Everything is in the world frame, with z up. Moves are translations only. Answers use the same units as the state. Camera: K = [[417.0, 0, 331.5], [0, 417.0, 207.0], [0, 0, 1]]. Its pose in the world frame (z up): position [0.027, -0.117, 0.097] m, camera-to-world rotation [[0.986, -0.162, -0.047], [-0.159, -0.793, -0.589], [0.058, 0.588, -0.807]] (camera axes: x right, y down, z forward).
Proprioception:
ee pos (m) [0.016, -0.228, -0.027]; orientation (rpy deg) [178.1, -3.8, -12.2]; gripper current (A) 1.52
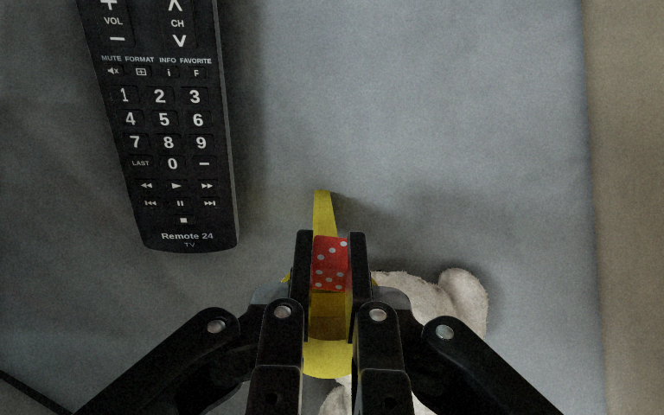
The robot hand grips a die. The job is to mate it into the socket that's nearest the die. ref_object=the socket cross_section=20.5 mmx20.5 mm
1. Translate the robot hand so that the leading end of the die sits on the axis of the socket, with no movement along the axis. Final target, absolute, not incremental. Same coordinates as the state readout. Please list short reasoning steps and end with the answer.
Now at [0.016, -0.228, -0.027]
Move by [0.000, 0.000, 0.002]
x: 0.016 + 0.000 = 0.016
y: -0.228 + 0.000 = -0.228
z: -0.027 + 0.002 = -0.025
=> [0.016, -0.228, -0.025]
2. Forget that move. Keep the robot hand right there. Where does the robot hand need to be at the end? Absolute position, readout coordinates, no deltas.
[0.016, -0.228, -0.027]
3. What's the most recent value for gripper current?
1.52 A
